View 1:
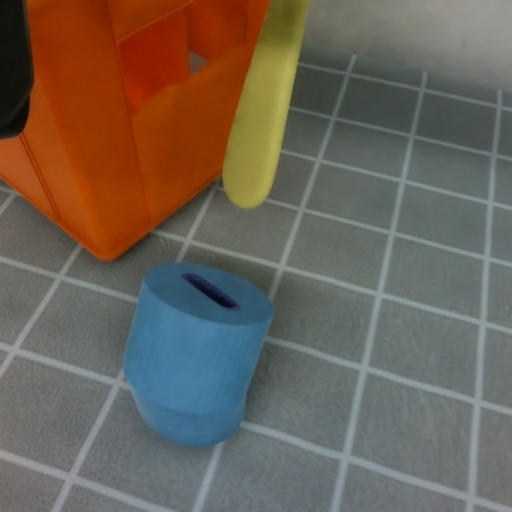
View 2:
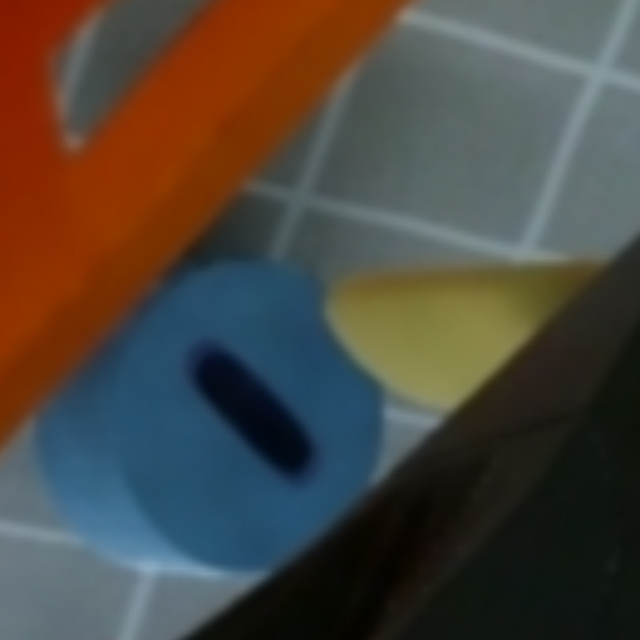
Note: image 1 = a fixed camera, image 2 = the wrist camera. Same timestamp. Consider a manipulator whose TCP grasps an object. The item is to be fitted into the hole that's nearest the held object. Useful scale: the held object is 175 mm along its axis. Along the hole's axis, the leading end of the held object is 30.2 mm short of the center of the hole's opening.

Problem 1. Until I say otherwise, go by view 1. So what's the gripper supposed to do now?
Tilt the object's tail end 3° right, pivoting on its leading end. Move the object 1.2 mm left and 7.0 mm to the near side. Then slide it straight in.
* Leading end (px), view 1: (239, 206)
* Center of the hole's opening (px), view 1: (210, 290)
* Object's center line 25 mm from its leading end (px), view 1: (257, 134)
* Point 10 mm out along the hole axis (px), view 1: (218, 265)
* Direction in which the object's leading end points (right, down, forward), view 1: [-0.23, 0.91, 0.35]
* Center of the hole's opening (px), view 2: (254, 411)
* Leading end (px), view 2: (358, 346)
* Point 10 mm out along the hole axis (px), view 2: (284, 407)
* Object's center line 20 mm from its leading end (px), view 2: (427, 337)
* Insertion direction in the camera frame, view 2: [-0.49, 0.30, 0.82]
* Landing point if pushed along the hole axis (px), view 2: (261, 364)
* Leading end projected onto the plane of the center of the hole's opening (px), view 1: (216, 284)
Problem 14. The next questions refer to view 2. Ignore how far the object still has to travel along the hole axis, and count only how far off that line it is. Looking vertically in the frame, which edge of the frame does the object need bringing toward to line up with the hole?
The bottom edge
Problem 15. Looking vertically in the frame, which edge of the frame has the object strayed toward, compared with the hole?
The top edge
